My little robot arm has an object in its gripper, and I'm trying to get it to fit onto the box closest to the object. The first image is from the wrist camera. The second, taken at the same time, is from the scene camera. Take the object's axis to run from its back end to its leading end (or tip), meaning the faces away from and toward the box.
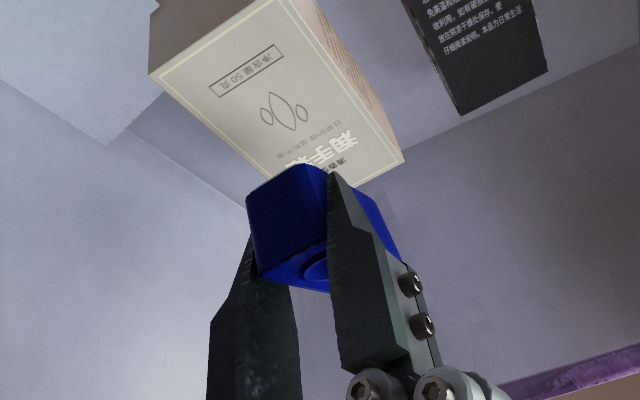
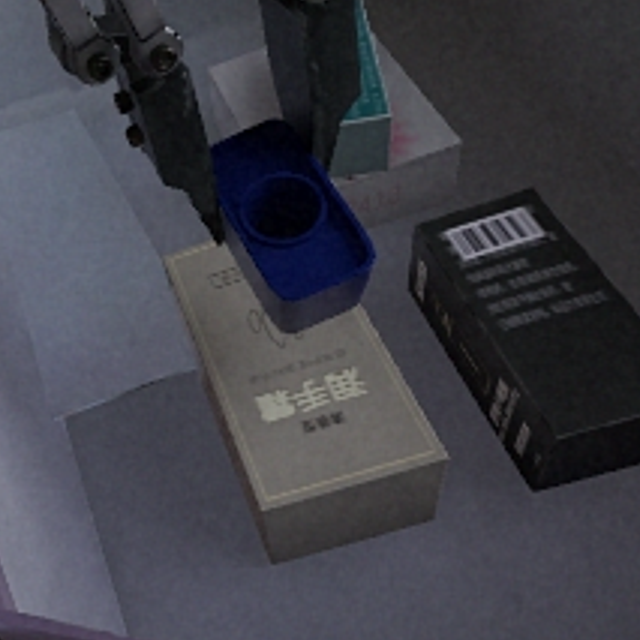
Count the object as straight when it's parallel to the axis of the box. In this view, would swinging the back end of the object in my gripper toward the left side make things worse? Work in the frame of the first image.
No

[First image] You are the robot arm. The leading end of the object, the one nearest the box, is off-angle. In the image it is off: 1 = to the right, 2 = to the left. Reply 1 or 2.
2

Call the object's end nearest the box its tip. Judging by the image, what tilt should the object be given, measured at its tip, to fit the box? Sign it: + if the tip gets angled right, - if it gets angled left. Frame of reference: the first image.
4°

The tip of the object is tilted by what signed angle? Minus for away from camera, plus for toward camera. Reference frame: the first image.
+11°

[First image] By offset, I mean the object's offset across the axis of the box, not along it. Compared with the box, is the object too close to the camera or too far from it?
Too close

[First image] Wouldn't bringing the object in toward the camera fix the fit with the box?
No

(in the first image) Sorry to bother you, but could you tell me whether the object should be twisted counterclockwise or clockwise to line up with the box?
Clockwise

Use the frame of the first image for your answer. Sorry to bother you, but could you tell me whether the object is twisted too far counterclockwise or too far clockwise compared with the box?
Counterclockwise

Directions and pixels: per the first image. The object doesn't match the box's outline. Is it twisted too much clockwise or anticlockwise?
anticlockwise
